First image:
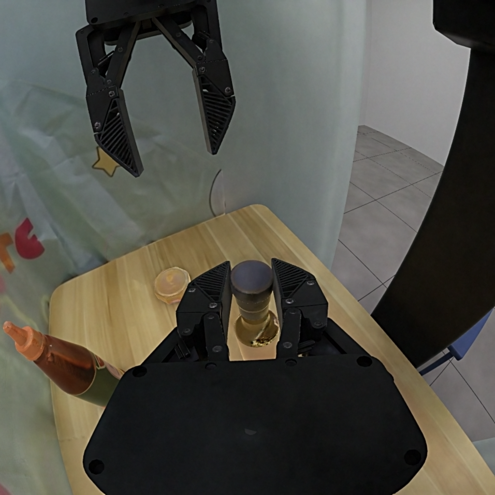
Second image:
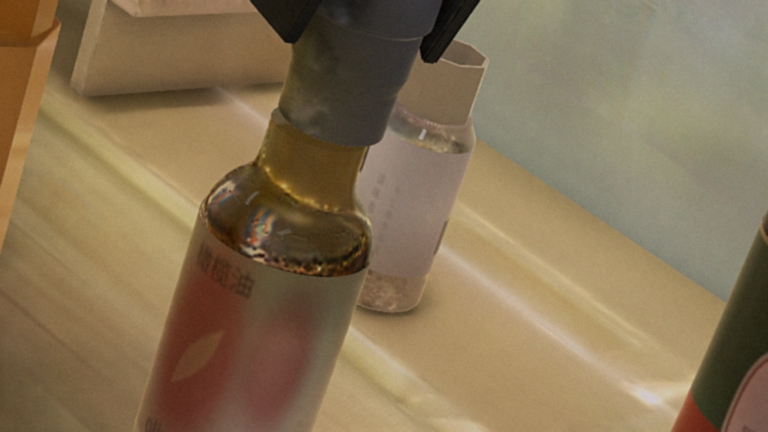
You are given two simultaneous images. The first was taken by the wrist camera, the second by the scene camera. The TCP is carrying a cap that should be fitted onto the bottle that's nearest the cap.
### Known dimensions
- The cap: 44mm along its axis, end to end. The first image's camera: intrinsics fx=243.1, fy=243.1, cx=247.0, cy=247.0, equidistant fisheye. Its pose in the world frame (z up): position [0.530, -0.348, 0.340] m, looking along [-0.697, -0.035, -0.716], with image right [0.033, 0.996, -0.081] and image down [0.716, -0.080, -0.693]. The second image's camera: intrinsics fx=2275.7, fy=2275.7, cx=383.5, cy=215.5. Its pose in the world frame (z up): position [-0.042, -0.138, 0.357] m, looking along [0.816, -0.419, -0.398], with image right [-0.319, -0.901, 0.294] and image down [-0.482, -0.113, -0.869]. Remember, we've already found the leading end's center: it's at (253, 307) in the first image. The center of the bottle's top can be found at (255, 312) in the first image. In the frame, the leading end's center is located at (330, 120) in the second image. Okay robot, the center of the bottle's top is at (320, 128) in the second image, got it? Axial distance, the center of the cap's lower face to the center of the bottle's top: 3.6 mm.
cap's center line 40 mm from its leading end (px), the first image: (251, 279)
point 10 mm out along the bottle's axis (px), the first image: (254, 306)
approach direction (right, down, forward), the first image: [0.08, 0.69, 0.72]
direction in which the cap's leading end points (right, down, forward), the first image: [0.07, 0.71, 0.70]
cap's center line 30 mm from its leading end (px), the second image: (366, 9)
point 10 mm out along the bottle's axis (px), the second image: (331, 91)
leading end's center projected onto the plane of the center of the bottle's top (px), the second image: (326, 134)
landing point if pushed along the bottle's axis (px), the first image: (254, 309)

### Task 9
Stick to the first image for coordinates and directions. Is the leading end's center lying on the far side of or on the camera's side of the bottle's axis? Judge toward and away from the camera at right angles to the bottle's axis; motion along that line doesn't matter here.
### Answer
far side

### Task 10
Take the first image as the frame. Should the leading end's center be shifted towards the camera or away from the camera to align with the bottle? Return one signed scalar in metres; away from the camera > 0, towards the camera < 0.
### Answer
-0.0030

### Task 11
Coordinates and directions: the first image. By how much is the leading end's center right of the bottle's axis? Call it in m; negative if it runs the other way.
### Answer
-0.0005

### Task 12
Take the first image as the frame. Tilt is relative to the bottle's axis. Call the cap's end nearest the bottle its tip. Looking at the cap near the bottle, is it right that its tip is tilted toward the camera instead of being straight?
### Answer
Yes

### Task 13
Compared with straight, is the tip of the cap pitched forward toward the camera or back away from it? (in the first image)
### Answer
The tip is pitched forward toward the camera.

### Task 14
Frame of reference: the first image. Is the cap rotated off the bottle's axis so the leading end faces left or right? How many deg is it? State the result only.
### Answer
left, 0.9°

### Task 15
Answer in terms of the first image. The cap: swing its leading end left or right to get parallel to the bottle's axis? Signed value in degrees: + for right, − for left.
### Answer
0.9

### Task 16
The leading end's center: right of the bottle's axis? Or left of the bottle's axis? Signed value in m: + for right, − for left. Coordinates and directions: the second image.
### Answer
0.0019

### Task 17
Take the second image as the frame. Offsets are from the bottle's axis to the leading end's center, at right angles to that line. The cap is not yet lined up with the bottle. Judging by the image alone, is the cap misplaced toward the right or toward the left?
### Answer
Toward the right
